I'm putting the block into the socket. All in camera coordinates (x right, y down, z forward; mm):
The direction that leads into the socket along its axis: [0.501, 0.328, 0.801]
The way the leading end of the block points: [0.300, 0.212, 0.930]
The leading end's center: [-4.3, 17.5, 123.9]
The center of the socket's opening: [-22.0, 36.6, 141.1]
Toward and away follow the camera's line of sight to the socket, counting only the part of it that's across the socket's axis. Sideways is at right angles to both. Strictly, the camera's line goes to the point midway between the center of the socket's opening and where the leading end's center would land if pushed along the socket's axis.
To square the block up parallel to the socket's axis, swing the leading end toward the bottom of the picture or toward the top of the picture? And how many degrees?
down, 4.8°
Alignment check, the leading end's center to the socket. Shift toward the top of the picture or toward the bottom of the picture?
down
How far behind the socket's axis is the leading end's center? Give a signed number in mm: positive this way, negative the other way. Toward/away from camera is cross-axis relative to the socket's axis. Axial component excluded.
-22
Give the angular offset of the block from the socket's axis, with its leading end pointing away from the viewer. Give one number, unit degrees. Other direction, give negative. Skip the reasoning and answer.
+14.5
